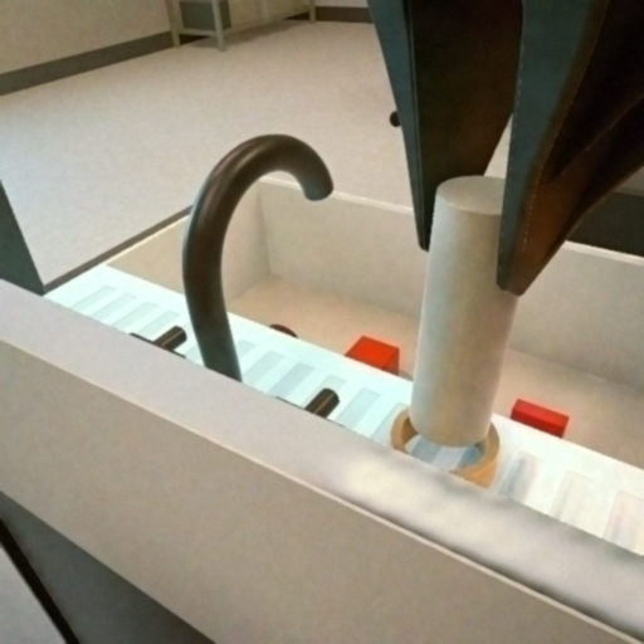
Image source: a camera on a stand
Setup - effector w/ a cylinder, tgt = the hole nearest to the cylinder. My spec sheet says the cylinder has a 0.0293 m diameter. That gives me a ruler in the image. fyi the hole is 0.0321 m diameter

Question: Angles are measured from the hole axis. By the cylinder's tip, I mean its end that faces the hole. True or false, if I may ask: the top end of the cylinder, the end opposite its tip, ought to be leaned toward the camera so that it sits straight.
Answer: True

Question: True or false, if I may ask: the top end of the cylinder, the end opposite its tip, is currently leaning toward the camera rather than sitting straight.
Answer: False

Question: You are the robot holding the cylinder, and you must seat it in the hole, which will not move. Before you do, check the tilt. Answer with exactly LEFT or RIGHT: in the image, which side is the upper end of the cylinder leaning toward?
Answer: RIGHT

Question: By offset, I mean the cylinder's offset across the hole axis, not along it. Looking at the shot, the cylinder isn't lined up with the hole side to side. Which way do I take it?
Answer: Left

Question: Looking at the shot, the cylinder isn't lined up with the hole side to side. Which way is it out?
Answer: Right

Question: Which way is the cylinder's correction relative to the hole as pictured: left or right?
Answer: Left

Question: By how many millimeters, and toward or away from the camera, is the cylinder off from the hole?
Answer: 1 mm away from the camera.

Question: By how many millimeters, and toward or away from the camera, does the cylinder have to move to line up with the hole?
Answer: 1 mm toward the camera.

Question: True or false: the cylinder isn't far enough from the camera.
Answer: False
